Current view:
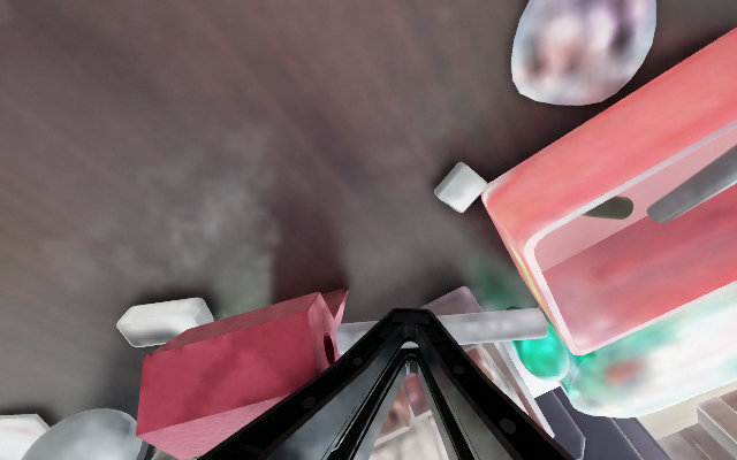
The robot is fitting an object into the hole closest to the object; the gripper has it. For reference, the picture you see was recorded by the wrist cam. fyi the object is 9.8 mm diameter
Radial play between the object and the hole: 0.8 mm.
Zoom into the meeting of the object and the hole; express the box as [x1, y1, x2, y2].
[270, 270, 390, 390]
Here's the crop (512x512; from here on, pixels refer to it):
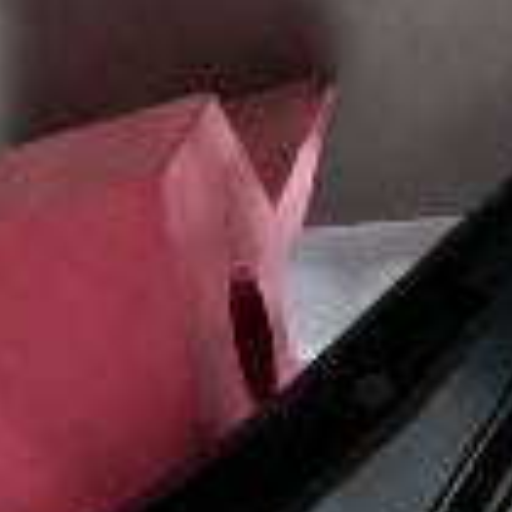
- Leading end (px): [291, 294]
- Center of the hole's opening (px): [253, 336]
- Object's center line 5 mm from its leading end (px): [350, 289]
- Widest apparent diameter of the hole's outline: 154 px
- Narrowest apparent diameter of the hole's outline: 39 px
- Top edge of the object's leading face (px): [288, 230]
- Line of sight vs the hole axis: 75°
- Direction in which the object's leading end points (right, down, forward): [-1.00, 0.09, 0.03]
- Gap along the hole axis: 3 mm
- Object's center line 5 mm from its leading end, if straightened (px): [348, 277]
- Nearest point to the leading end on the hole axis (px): [287, 326]
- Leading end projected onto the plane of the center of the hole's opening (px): [258, 303]
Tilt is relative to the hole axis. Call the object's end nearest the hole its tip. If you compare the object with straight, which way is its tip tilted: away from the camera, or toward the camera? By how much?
Toward the camera, 4 degrees
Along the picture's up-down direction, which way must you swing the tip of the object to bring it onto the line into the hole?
Downward
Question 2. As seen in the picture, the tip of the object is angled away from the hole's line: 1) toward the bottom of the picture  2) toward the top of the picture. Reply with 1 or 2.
2
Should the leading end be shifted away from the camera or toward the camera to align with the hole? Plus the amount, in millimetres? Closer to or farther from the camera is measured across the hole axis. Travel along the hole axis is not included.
Toward, 3 mm
